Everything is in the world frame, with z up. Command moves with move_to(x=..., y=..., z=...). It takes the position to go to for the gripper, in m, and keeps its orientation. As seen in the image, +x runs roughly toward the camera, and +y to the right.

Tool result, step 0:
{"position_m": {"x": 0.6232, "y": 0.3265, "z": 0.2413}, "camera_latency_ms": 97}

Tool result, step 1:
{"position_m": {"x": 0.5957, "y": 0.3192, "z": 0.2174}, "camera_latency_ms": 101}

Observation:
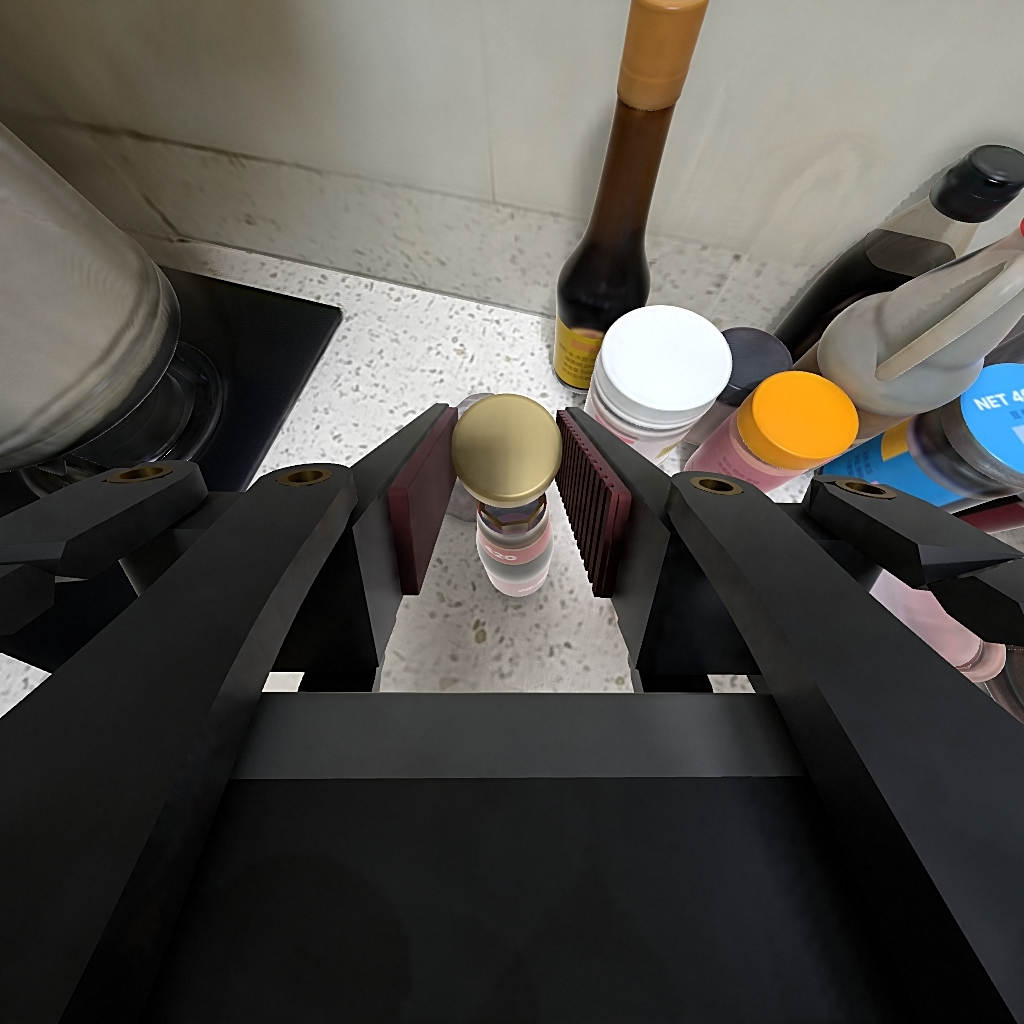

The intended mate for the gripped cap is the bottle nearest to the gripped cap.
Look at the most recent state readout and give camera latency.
101 ms
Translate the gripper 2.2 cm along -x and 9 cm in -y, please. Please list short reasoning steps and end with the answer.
Now at {"x": 0.5957, "y": 0.3192, "z": 0.2174}
Move by {"x": -0.0220, "y": -0.0900, "z": 0.0000}
x: 0.5957 - 0.0220 = 0.5737
y: 0.3192 - 0.0900 = 0.2292
z: 0.2174 + 0.0000 = 0.2174
So: move_to(x=0.5737, y=0.2292, z=0.2174)
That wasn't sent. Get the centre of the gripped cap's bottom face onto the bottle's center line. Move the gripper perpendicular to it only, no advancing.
move_to(x=0.5958, y=0.3194, z=0.2174)
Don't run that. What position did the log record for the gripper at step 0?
{"x": 0.6232, "y": 0.3265, "z": 0.2413}
